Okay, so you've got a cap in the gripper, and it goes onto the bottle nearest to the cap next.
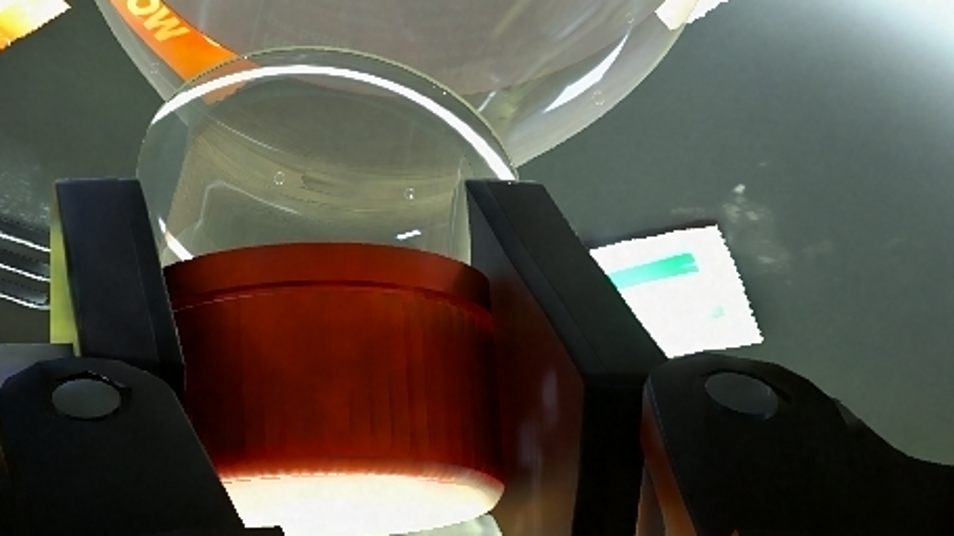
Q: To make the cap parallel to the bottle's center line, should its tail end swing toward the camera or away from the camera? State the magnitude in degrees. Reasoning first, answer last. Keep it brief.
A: If it were straight, the cap would be seen about 45° from end-on
It's seen about 73° from end-on
Its tail end leans 73 - 45 = 28° away from the camera, so its leading end points toward the camera
=> toward, 28°
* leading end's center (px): (306, 299)
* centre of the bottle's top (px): (323, 210)
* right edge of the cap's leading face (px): (491, 296)
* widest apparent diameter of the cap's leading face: 365 px
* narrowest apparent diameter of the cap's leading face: 104 px
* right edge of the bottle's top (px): (520, 247)
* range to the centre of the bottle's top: 16.8 cm
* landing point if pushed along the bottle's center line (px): (322, 213)
